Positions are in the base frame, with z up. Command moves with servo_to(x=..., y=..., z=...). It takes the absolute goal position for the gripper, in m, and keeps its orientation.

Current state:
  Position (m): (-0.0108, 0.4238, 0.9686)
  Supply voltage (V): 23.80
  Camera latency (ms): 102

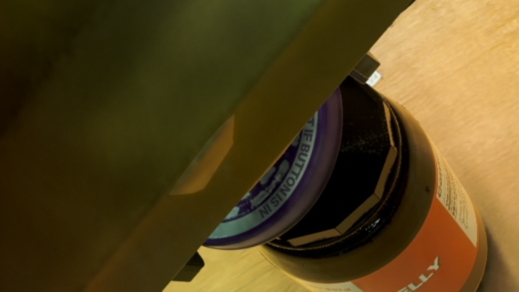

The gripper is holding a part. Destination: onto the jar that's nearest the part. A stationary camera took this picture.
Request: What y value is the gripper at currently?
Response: 0.4238

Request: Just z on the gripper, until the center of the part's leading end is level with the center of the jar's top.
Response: servo_to(x=-0.0108, y=0.4238, z=0.9278)
